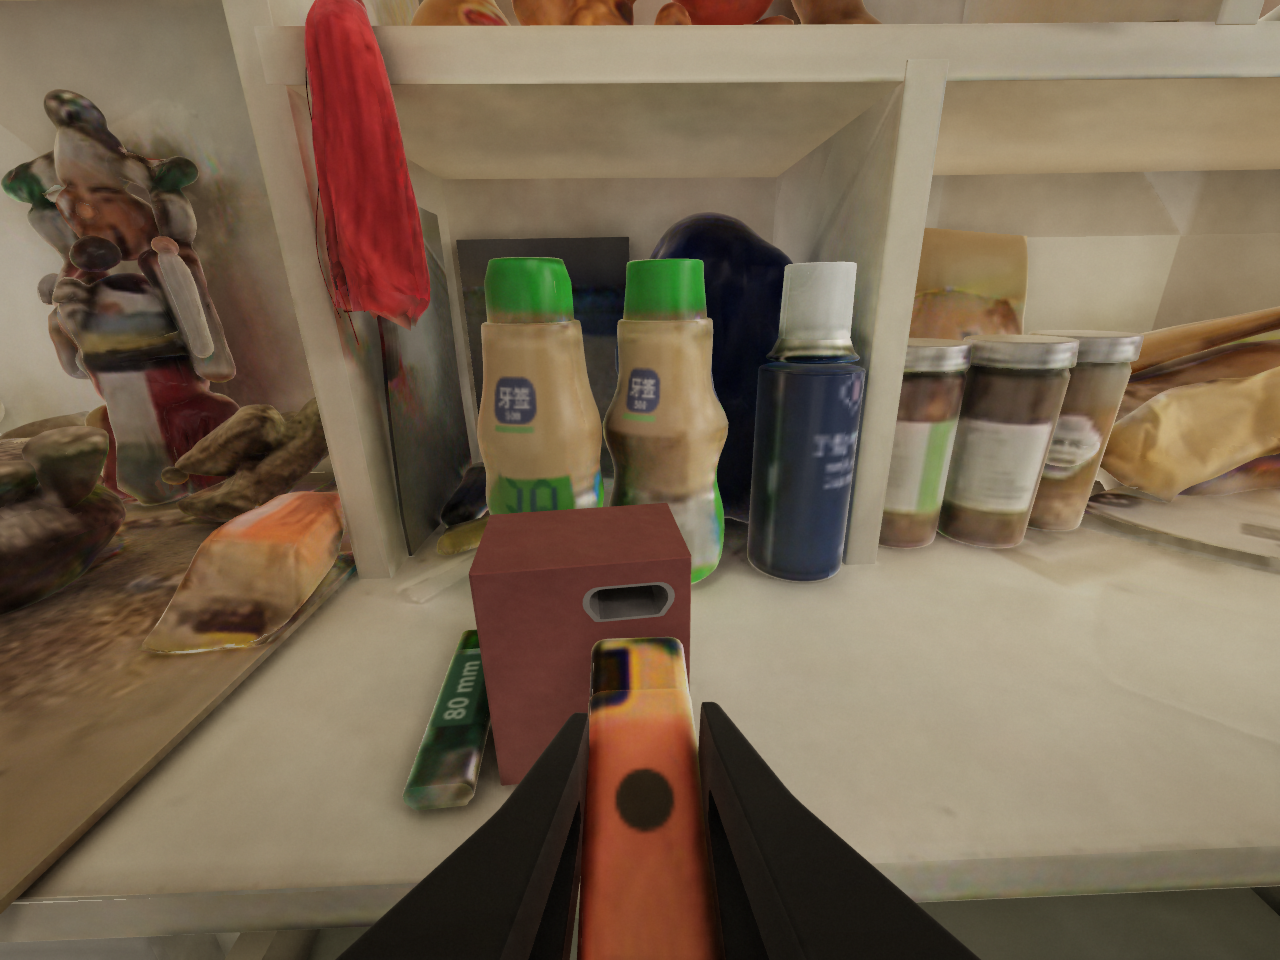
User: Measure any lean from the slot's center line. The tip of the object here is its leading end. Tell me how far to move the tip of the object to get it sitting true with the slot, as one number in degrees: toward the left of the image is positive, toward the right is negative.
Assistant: 7°

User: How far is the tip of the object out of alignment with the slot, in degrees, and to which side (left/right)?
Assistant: 7 degrees, right

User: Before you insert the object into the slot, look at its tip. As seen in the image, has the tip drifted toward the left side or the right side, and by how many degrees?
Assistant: The right side, 7 degrees

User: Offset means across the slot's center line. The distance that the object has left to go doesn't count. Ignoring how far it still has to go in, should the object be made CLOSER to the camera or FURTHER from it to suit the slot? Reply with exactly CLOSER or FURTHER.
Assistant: FURTHER

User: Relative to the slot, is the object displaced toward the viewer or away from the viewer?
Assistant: Toward the viewer

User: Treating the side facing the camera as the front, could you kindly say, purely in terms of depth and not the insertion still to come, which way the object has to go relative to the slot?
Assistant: Toward the back

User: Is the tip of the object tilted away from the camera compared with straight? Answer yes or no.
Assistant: no
